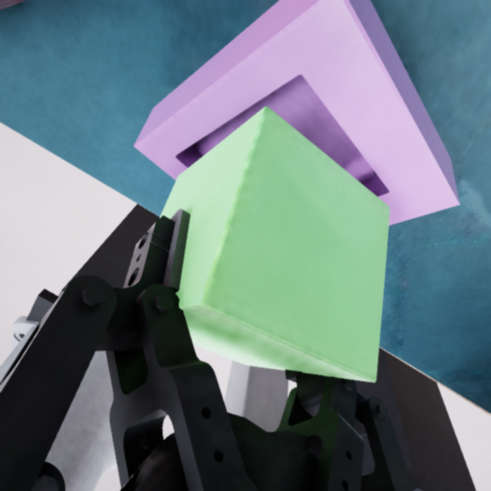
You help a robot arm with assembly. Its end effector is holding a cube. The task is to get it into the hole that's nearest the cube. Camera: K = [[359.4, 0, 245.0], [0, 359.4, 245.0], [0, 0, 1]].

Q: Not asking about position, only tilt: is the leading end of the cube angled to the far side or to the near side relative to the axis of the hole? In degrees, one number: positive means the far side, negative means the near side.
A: -9

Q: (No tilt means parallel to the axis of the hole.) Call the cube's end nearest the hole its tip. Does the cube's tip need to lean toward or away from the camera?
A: It needs to lean away from the camera.

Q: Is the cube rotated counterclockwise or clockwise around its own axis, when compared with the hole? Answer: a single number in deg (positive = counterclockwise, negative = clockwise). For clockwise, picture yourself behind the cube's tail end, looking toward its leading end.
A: +10

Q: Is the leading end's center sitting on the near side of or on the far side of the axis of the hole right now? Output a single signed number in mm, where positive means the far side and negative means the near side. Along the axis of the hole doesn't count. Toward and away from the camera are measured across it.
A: 0

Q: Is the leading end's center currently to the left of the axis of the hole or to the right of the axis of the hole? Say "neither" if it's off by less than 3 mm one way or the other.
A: neither

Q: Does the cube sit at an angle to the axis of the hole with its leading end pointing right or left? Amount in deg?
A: 5 degrees right

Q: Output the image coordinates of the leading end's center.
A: x=276, y=189

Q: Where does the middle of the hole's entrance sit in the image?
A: x=280, y=174

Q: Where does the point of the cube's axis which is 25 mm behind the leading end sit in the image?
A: x=261, y=238

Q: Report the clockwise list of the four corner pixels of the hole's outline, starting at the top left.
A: x=174, y=156, x=303, y=70, x=389, y=192, x=266, y=235

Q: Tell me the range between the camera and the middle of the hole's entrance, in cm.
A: 16.9 cm

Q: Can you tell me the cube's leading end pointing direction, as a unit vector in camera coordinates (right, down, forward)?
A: [0.28, -0.87, 0.41]

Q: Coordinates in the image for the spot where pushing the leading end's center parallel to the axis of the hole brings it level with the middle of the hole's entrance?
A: x=279, y=173

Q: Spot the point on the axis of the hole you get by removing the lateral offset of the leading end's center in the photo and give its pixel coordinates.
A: x=277, y=190

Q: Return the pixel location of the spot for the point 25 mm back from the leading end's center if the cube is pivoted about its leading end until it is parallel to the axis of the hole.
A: x=268, y=234
